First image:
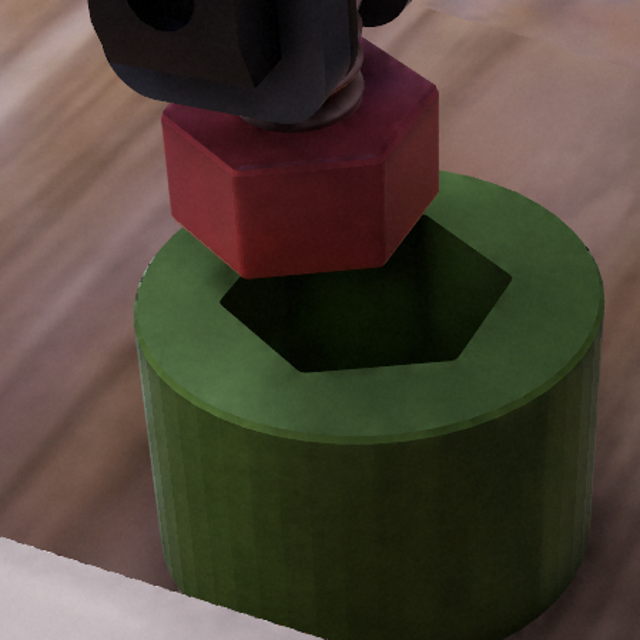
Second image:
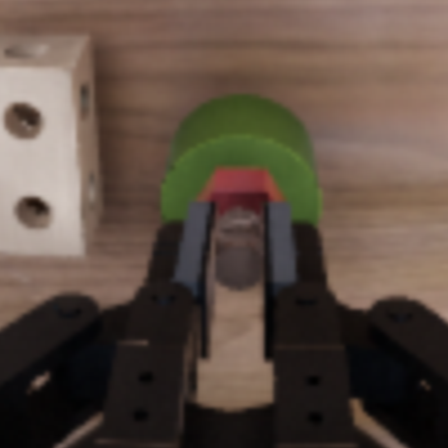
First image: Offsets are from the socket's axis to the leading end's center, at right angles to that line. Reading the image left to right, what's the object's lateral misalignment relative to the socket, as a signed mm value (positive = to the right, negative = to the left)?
-5.5 mm
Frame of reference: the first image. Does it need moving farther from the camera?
No.
